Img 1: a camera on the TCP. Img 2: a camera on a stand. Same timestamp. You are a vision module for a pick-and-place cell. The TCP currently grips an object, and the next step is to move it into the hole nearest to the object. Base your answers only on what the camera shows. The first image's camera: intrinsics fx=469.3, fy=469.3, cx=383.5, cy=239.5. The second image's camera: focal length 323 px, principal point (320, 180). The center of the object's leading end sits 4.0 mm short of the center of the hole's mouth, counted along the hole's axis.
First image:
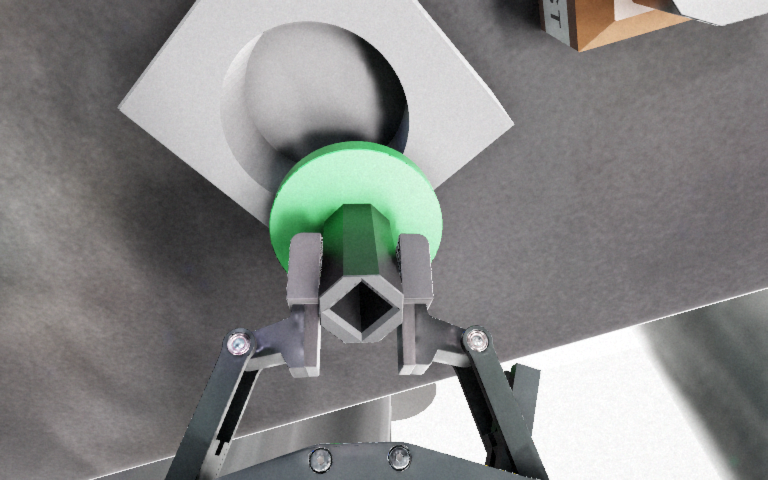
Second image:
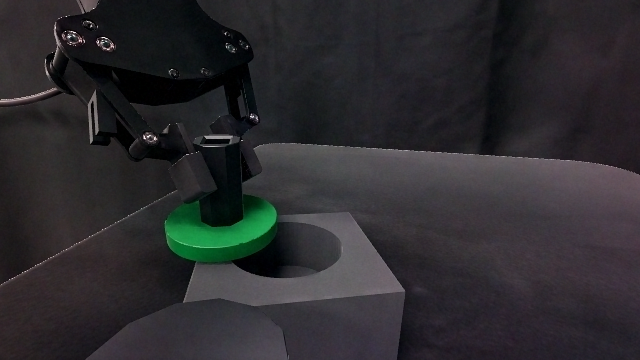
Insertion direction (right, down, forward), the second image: [-0.03, 0.96, 0.29]
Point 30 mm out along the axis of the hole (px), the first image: (299, 164)
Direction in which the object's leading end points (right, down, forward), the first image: [-0.08, -0.48, 0.87]
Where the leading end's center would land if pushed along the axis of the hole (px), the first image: (357, 215)
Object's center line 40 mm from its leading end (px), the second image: (218, 156)

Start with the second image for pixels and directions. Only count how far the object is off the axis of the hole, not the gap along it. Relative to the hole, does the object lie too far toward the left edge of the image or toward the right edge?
It lies too far toward the left edge.

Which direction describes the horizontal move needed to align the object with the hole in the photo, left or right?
Right
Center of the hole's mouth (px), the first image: (315, 123)
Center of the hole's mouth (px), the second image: (286, 245)
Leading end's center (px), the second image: (224, 229)

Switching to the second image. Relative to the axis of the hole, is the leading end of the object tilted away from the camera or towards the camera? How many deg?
Away, 6°

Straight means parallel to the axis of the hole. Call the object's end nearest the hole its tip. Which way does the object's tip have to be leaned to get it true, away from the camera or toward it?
Toward
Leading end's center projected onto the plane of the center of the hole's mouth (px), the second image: (224, 236)
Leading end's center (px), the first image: (356, 221)
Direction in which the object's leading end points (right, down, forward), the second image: [-0.05, 0.92, 0.39]

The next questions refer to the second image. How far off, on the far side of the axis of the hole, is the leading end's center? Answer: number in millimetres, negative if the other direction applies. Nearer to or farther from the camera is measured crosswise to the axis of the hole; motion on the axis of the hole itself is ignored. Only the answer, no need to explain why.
+13.7
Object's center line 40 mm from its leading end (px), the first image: (360, 291)
